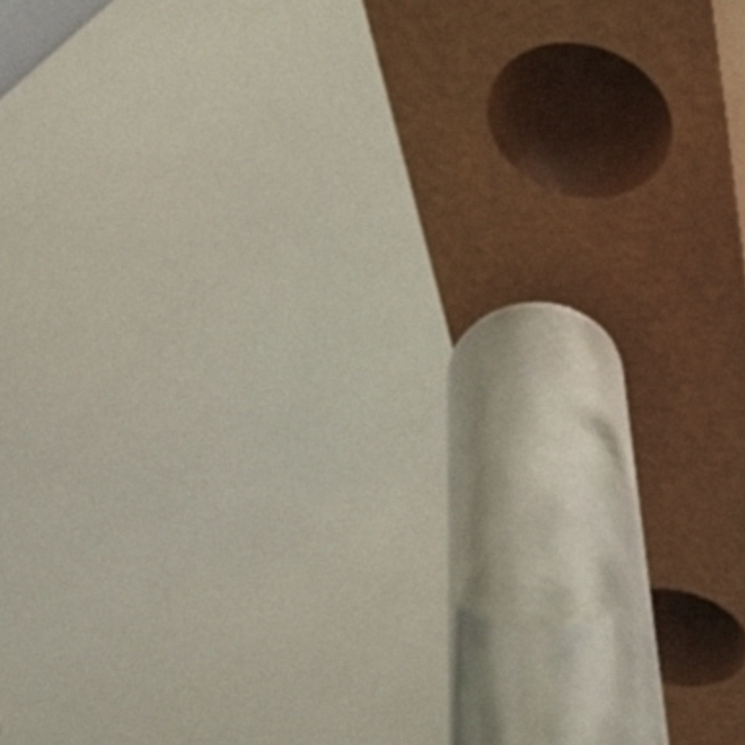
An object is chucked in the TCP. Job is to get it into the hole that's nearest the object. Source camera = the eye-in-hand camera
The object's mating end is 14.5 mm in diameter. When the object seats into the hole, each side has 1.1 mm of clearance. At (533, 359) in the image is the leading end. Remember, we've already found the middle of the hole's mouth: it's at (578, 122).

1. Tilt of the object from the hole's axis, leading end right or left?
left

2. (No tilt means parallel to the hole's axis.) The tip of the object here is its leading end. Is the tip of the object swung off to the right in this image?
No.

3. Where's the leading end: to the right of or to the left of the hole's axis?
right

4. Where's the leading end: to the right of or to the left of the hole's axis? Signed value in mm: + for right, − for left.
2.7

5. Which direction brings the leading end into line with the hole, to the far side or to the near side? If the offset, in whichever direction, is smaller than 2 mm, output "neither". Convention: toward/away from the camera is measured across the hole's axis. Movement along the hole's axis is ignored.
near side

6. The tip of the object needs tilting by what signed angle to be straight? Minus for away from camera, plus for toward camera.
+9°

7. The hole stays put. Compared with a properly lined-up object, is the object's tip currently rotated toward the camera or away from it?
The tip is rotated 9° away from the camera.

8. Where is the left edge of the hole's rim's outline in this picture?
(488, 92)

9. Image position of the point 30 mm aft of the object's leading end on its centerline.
(548, 618)

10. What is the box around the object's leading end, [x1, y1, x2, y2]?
[451, 293, 615, 422]

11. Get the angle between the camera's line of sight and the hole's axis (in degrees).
38 deg

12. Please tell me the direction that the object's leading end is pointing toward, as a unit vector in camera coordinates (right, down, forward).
[-0.04, -0.60, 0.80]

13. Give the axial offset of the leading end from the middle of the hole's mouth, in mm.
21.1 mm

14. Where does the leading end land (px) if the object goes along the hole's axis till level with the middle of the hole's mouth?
(583, 204)

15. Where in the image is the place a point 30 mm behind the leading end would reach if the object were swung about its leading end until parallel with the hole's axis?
(443, 638)
